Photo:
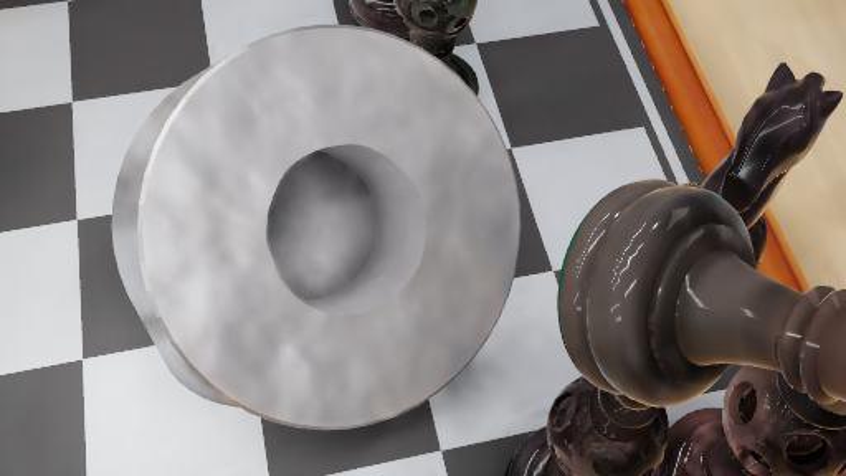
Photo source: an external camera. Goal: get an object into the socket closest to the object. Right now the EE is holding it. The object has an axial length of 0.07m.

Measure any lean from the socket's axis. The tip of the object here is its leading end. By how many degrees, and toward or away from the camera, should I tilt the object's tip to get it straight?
9.1 degrees, away from the camera.
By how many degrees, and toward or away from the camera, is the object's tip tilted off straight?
9.1 degrees, toward the camera.
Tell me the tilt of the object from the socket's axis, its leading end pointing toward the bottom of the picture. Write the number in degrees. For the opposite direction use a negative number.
-5.3
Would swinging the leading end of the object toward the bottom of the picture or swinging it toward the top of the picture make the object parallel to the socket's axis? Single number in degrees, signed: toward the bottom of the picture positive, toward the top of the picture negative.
5.3
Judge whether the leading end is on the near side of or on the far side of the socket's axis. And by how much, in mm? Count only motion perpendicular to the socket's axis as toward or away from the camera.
Far side, 19 mm
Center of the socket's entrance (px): (349, 229)
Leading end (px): (634, 285)
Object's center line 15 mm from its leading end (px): (728, 310)
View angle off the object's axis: 48.8°
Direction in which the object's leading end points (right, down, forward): [-0.55, -0.16, 0.82]
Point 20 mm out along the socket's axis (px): (392, 234)
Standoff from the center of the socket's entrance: 57 mm
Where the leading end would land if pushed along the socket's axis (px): (440, 255)
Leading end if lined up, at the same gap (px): (513, 248)
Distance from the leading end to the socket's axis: 19 mm
